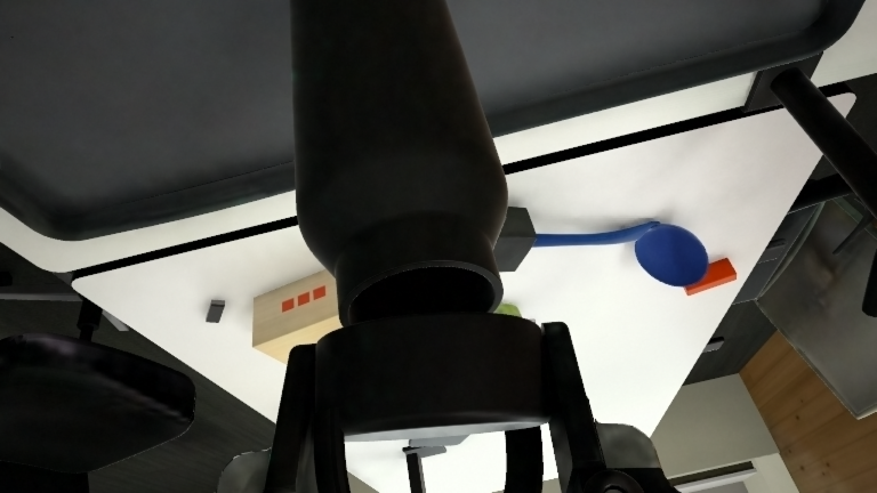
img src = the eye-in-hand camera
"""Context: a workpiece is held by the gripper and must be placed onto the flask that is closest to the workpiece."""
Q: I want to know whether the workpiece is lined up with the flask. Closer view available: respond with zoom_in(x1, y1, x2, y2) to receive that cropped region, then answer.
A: zoom_in(170, 50, 590, 470)
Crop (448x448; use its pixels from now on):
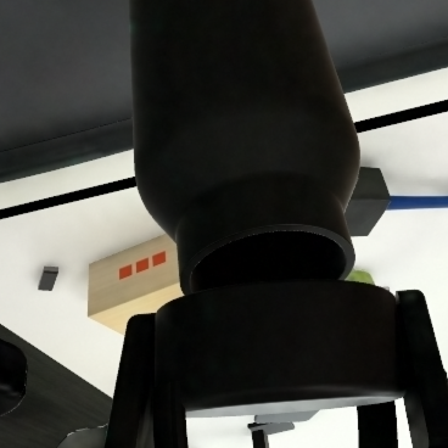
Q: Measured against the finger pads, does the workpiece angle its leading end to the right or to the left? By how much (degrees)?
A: 0 deg
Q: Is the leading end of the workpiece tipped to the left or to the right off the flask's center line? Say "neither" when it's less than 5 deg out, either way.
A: right
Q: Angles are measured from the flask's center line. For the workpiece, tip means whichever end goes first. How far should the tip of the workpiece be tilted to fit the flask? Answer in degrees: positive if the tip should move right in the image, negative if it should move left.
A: -6°
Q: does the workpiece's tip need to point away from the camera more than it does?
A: yes
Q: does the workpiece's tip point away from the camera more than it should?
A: no
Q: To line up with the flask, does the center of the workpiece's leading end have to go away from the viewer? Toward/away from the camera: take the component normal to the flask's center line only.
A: yes
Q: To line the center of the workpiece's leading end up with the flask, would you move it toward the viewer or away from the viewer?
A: away
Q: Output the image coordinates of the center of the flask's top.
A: (269,275)
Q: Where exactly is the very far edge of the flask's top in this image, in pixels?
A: (276,313)
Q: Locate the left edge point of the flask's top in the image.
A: (180,292)
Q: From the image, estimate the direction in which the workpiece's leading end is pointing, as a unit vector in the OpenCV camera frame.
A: [-0.07, -0.93, 0.37]
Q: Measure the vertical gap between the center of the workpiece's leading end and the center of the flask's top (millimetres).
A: 18.0 mm
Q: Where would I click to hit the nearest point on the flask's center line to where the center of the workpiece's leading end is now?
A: (279,332)
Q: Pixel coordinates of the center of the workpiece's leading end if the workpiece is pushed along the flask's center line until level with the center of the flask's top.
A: (265,249)
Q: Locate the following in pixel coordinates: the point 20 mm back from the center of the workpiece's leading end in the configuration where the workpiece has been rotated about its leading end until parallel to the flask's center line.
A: (290,386)
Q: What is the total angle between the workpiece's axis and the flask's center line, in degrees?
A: 15 deg
